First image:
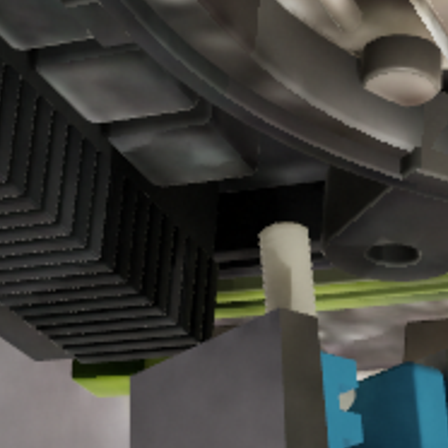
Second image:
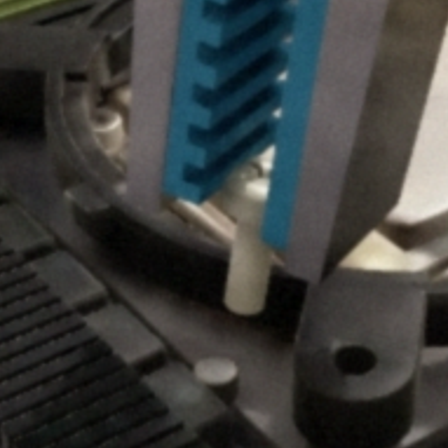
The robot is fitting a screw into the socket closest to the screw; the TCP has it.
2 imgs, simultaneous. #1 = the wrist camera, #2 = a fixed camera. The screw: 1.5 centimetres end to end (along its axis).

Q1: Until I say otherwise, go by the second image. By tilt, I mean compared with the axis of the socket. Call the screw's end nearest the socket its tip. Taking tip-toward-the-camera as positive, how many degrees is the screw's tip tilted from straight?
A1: 2 degrees
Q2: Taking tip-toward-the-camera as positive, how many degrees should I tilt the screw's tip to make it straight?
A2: -2 degrees
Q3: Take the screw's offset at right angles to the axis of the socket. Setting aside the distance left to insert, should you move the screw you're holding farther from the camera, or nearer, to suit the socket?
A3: Nearer
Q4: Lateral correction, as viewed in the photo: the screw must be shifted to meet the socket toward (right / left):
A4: Right
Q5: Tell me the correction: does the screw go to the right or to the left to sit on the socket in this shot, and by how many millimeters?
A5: To the right, 10.7 millimeters
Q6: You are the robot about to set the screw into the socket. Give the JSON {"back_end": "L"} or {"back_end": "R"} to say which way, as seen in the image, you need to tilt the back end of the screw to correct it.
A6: {"back_end": "L"}
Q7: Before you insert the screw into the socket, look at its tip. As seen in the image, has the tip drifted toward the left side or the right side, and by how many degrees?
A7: The left side, 9 degrees
